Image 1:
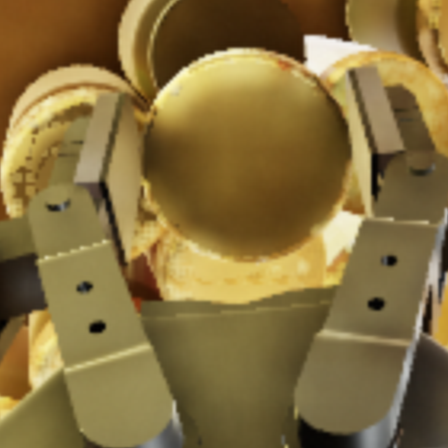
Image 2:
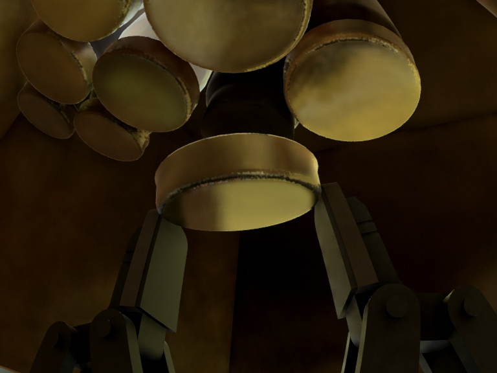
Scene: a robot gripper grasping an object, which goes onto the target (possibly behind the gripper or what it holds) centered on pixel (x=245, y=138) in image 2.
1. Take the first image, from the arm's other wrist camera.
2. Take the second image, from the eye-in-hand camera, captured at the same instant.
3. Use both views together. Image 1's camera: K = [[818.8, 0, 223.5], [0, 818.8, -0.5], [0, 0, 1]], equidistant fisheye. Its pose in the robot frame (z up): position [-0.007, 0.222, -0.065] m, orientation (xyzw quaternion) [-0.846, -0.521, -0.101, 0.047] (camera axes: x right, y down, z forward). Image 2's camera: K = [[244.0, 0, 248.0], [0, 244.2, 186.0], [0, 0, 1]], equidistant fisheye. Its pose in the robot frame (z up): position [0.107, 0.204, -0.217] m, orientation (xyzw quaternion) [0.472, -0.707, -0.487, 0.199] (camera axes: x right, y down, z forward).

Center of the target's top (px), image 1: [233, 59]
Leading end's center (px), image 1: [246, 154]
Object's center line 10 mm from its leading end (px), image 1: [245, 160]
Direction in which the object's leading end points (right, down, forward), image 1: [0.06, 0.05, 1.00]
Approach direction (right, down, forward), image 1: [-0.22, -0.03, 0.98]
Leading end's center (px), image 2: [237, 180]
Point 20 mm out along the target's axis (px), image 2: [236, 176]
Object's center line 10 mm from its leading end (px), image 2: [239, 210]
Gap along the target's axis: 32.3 mm
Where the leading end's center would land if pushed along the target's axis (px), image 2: [254, 108]
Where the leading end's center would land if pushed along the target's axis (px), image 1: [218, 130]
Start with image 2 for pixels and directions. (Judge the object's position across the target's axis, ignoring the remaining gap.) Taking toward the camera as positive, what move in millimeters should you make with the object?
-20.4 mm
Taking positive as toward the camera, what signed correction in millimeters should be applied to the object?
-20.4 mm
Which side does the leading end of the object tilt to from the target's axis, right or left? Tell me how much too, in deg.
Left, 16 degrees
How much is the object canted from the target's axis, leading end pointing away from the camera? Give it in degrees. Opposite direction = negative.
-1
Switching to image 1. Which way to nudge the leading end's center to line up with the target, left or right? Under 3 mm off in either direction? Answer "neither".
Right
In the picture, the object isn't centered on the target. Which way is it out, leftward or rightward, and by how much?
Leftward, 4.2 mm
